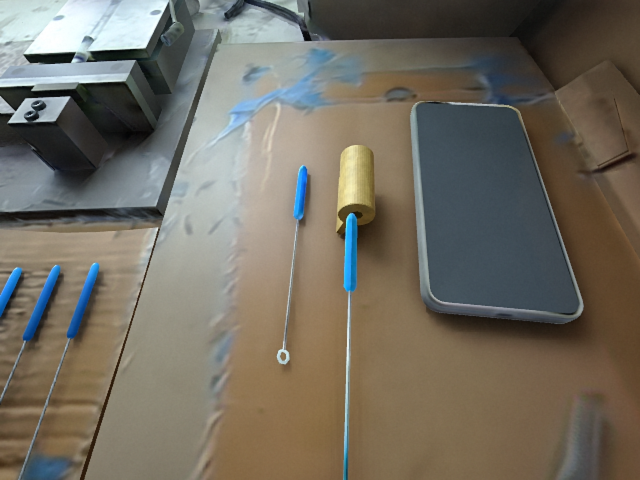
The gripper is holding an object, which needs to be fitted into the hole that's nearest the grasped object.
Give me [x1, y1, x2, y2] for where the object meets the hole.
[300, 180, 400, 280]
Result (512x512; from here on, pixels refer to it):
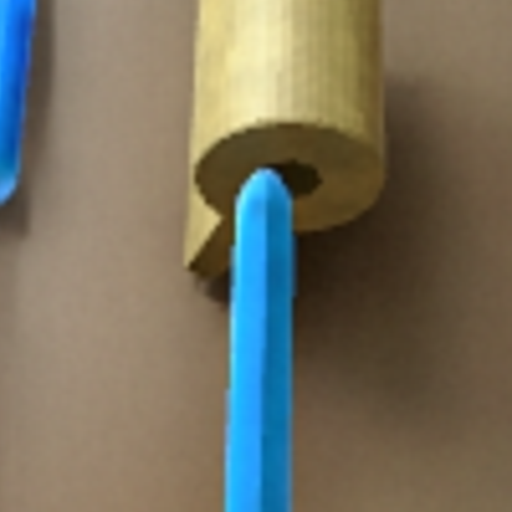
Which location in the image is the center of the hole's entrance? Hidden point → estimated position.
(288, 180)
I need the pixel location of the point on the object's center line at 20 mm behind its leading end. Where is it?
(261, 336)
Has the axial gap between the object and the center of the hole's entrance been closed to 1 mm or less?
no
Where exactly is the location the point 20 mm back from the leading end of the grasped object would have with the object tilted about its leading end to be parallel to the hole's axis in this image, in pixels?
(261, 343)
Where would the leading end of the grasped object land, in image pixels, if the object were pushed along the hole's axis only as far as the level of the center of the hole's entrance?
(266, 145)
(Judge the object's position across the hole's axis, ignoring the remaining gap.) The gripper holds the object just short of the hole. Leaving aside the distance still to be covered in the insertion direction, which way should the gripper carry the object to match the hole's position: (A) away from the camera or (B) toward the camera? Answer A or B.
A
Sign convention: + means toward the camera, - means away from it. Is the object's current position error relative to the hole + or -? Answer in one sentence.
The error is +.
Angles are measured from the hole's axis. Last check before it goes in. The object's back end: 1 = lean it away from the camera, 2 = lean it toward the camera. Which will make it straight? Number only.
1
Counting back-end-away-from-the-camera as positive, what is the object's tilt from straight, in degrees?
-4 degrees
